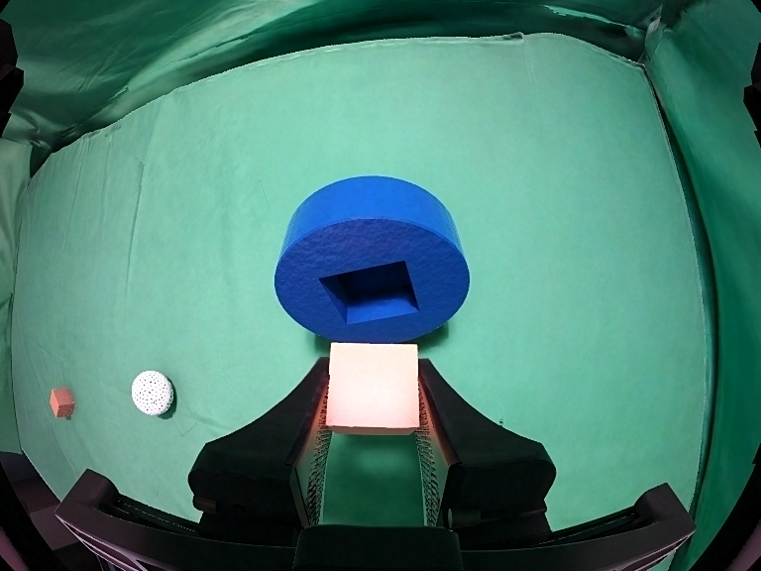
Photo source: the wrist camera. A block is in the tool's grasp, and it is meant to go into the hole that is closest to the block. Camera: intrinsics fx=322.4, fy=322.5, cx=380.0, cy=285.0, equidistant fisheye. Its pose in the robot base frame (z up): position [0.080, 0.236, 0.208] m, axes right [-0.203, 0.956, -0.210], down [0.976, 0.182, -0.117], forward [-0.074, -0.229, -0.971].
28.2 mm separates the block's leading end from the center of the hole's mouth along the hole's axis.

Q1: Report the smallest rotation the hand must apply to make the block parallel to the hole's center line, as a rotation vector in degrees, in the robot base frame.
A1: [1, -9, 4]

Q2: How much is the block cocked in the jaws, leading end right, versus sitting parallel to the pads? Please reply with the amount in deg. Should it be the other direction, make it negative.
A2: 0

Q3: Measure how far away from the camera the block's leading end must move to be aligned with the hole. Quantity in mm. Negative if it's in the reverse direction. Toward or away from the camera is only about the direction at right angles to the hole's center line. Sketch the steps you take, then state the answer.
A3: Leading end at (373, 357), hole at (372, 296)
Gap along the axis ≈ 28.2 mm
Pushed straight in, it lands at (372, 300)
Its miss has a component of 4.6 px away from the camera
Scale that way ≈ 1.41 px/mm
Offset = 4.6 / 1.41 = 3.3 mm
Answer: -3.3

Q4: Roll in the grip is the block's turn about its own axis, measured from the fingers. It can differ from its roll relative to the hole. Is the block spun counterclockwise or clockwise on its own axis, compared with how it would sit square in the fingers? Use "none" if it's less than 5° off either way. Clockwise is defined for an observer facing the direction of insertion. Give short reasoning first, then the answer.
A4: Across its leading end, its midline runs from (335, 355) to (412, 357)
Square in the fingers, that would run from (335, 355) to (412, 357)
So it's rolled about 0°
Answer: none

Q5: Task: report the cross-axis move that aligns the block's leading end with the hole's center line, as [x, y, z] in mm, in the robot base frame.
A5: [-1.9, 0.0, 2.7]

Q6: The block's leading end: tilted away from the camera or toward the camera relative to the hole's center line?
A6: Toward

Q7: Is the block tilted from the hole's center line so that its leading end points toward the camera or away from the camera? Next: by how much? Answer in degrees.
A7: Toward, 9°

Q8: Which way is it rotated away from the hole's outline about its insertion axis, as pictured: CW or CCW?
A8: CW

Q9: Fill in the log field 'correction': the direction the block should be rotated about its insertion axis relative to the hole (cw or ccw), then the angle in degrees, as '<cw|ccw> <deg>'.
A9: ccw 16

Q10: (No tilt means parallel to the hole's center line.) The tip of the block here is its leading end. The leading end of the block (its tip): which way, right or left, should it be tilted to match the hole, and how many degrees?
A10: Left, 2°

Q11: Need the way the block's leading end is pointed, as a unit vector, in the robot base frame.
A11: [-0.87, -0.26, -0.41]

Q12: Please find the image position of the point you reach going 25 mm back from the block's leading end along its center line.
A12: (372, 419)

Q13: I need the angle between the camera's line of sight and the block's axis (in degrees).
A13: 71°

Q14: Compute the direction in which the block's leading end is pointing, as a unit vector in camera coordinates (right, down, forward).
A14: [0.01, -0.85, 0.52]
